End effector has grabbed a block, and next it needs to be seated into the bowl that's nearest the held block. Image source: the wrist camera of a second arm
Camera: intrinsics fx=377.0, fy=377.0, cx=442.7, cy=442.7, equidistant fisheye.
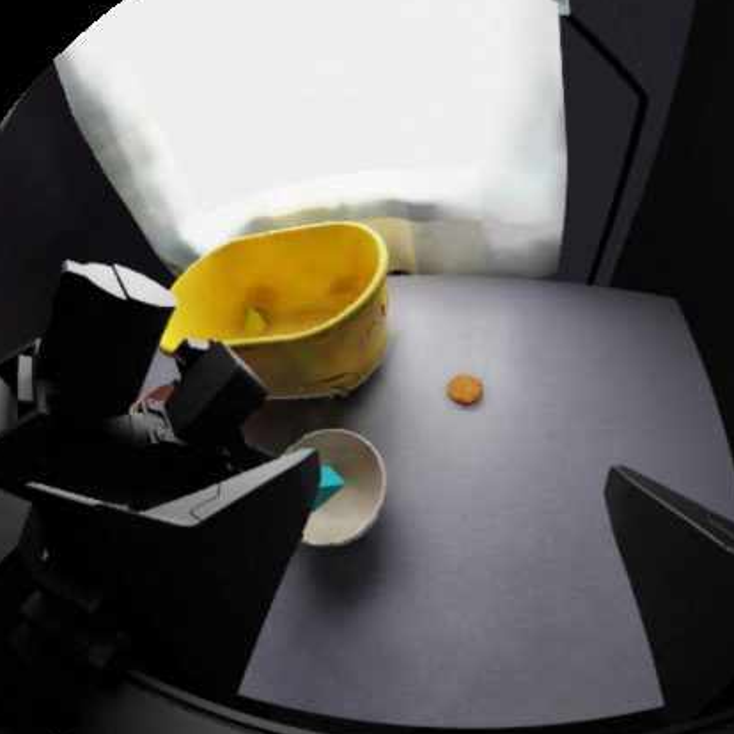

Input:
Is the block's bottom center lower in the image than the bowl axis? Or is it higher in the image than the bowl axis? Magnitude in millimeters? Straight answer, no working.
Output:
Lower, 8.4 mm
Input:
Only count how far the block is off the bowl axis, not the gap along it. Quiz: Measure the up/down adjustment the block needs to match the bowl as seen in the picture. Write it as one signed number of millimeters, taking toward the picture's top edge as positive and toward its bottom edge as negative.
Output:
+8.4 mm
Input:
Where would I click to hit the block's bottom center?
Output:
(321, 489)
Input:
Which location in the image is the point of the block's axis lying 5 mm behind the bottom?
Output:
(319, 486)
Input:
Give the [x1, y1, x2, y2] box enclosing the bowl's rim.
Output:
[271, 431, 382, 543]
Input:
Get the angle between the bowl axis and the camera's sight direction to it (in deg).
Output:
27°
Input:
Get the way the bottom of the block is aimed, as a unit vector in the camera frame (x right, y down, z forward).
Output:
[0.06, 0.59, 0.80]
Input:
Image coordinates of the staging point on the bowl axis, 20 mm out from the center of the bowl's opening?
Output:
(318, 477)
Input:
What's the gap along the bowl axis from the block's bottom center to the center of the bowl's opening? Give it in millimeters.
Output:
Hard to tell from this far: probably 0 to 36 mm. A closer look would settle it.
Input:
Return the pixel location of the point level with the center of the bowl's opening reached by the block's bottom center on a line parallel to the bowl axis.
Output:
(324, 492)
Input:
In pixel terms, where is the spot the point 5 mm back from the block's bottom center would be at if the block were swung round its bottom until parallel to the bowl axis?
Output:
(319, 487)
